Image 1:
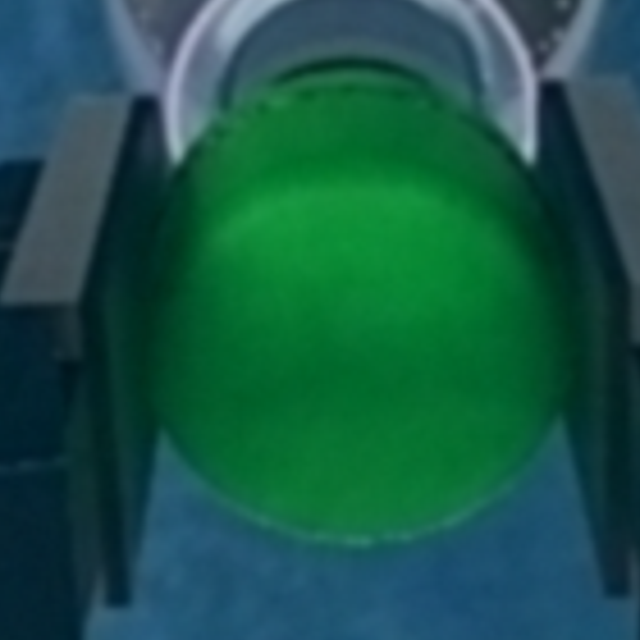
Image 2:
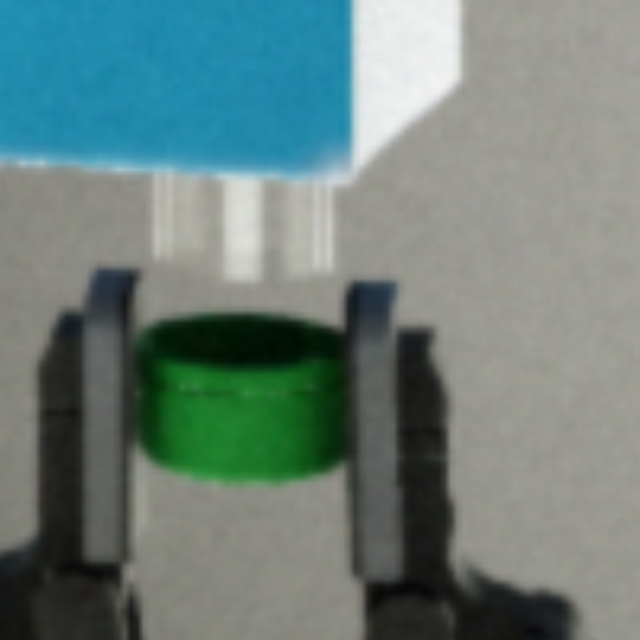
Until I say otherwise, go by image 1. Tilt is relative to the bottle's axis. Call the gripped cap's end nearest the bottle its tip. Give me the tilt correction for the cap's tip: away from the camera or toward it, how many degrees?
Away from the camera, 4°

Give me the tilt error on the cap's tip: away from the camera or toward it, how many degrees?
Toward the camera, 4°

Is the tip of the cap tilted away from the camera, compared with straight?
No

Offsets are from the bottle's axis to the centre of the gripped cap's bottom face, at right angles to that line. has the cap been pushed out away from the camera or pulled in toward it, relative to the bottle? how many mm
pushed out away from the camera, 1.6 mm

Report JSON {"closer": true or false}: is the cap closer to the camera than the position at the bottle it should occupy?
{"closer": false}

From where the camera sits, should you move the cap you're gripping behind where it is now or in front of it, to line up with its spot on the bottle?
In front
